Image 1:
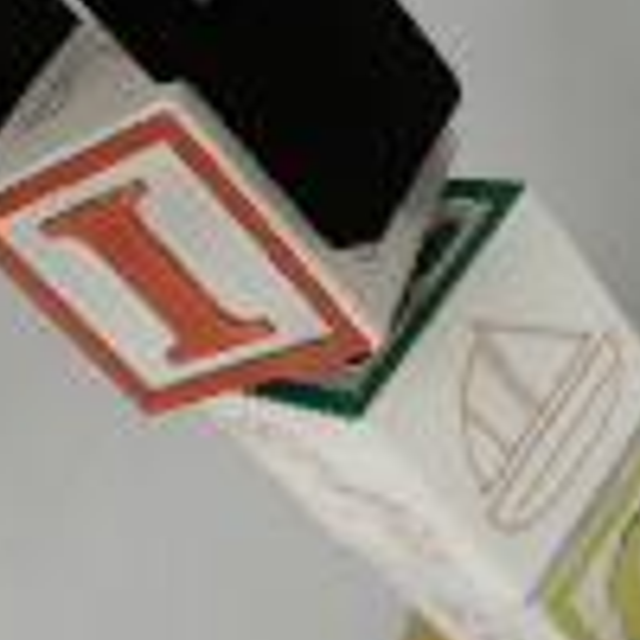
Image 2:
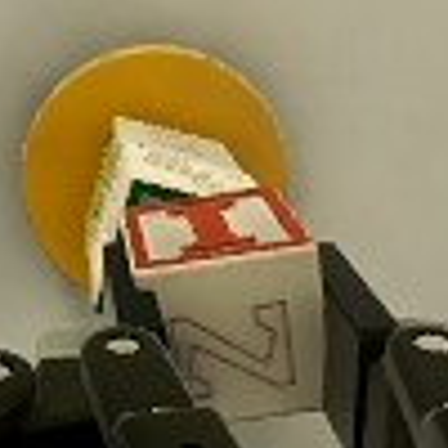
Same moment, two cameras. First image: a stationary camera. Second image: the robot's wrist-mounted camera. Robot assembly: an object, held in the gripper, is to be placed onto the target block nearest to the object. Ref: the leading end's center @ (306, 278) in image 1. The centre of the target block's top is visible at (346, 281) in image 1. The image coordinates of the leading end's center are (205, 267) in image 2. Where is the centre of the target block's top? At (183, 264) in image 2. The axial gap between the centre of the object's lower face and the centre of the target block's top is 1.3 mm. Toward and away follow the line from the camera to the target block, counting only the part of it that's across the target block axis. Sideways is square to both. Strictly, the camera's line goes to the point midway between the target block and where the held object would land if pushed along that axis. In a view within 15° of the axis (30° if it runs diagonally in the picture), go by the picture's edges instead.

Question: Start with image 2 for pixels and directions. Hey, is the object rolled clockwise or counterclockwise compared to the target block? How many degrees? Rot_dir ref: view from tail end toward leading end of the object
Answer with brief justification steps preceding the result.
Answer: Across its leading end, its midline runs from (130, 278) to (282, 255)
Matched to the target block, that would run from (132, 248) to (278, 285)
So it's rolled about 24° counterclockwise
Answer: 24° counterclockwise
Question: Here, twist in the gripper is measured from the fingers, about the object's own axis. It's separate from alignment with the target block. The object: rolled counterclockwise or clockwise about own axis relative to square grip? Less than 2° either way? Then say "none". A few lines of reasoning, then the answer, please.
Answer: Across its leading end, its midline runs from (130, 278) to (282, 255)
Square in the fingers, that would run from (129, 267) to (282, 266)
So it's rolled about 9° counterclockwise
Answer: counterclockwise
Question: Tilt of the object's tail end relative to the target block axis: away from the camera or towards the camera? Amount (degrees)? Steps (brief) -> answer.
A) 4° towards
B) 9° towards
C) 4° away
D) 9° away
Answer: If it were straight, the object would be seen about 22° from end-on
It's seen about 26° from end-on
Its tail end leans 26 - 22 = 4° away from the camera, so its leading end points towards the camera
Answer: C
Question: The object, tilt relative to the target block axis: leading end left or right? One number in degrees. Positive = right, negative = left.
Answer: -1
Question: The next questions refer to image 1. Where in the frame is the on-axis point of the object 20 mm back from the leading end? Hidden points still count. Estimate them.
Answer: (181, 134)
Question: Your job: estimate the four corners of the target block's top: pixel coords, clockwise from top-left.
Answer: (337, 166), (536, 176), (357, 427), (173, 381)
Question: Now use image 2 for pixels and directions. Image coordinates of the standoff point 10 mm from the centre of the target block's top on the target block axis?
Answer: (189, 284)
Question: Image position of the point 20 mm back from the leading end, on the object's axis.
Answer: (224, 313)
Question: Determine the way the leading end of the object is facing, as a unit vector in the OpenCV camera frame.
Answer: [0.03, -0.23, 0.97]
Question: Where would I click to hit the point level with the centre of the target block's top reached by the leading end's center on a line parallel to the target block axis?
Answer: (204, 264)
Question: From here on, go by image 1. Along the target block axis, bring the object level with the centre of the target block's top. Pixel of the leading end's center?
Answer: (314, 287)
